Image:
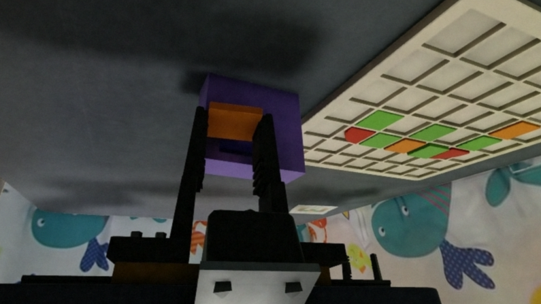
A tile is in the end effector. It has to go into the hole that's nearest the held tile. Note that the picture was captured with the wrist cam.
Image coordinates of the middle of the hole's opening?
[244, 148]
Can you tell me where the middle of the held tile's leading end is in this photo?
[229, 135]
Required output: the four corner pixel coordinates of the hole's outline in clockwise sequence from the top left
[220, 136], [268, 144], [268, 159], [219, 151]
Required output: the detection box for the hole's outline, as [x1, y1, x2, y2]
[219, 136, 268, 159]
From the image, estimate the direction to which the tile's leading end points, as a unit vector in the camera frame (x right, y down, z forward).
[-0.20, 0.56, 0.80]
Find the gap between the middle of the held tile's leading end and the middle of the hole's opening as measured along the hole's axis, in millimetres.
8.5 mm
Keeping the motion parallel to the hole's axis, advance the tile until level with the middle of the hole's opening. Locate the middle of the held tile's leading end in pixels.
[224, 141]
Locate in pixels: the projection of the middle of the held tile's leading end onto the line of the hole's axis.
[250, 142]
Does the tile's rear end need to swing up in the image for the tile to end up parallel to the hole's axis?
no
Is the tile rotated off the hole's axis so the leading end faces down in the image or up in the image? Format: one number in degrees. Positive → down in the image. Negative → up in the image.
6
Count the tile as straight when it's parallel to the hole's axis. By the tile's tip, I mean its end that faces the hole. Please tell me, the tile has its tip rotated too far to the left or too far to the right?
Too far to the right.
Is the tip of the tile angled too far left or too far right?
Too far right
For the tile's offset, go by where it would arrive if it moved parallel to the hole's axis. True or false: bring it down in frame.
True
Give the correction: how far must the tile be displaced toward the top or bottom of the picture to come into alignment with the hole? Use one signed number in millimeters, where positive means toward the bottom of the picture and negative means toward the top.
+2.1 mm
